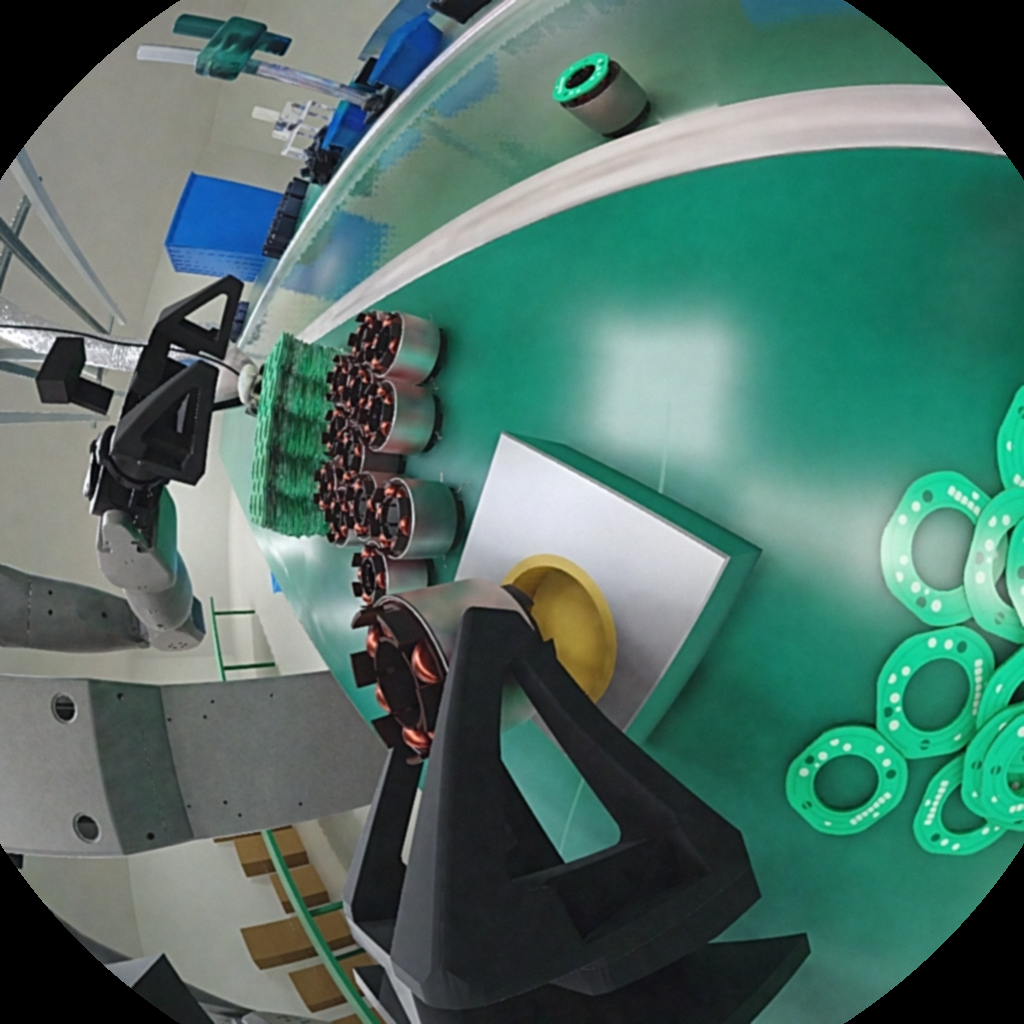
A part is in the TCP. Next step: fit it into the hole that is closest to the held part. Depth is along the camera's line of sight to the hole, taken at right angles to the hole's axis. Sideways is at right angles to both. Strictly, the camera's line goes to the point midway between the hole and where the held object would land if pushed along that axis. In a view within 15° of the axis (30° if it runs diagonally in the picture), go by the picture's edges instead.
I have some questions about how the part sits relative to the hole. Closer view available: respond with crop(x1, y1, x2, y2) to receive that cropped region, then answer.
crop(230, 420, 610, 800)
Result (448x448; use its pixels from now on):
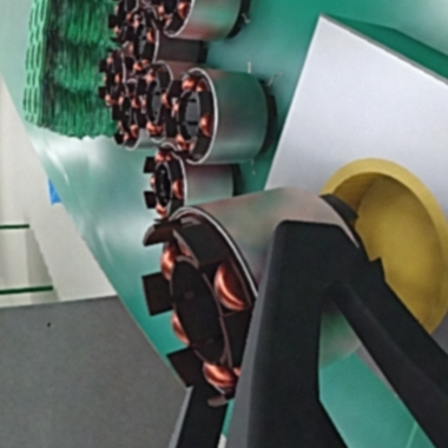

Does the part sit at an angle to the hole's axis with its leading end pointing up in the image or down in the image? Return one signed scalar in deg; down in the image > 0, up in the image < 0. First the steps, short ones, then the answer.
Leading end at (325, 267)
30 mm back along its center line: (223, 303)
If it were straight, that would be at (221, 290)
The difference has a component of 13.2 px down in the image
At about 4.52 px/mm, that's 13.2 / 4.52 = 2.9 mm
Its back end leans asin(2.9 / 30) = 6° that way, so its leading end points up in the image
Answer: -6

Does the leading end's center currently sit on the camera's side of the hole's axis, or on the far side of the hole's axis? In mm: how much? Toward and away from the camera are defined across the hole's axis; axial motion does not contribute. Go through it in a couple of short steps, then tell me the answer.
Leading end at (325, 267), hole at (373, 255)
Gap along the axis ≈ 21.1 mm
Pushed straight in, it lands at (381, 253)
Its miss has a component of 8.0 px towards the camera
Scale that way ≈ 2.52 px/mm
Offset = 8.0 / 2.52 = 3.2 mm
Answer: 3.2 mm to the camera's side
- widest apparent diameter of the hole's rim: 166 px
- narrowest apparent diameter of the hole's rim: 121 px
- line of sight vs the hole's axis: 45°
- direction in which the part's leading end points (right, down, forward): [0.73, -0.07, 0.68]
